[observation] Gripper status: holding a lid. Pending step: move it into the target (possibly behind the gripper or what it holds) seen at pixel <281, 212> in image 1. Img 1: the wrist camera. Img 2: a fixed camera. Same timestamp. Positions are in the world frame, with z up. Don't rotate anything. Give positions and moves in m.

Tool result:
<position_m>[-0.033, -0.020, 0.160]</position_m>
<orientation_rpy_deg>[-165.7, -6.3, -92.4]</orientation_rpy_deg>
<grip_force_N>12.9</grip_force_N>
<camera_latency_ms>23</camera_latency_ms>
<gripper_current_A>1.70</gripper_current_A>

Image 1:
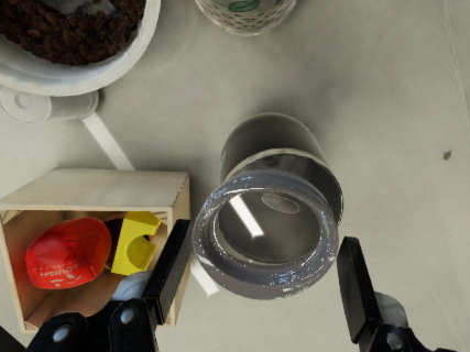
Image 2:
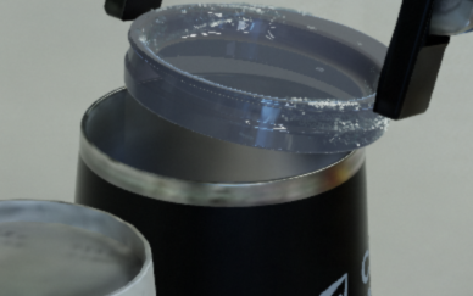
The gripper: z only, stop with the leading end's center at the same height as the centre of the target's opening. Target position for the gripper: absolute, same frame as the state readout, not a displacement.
[-0.033, -0.020, 0.151]
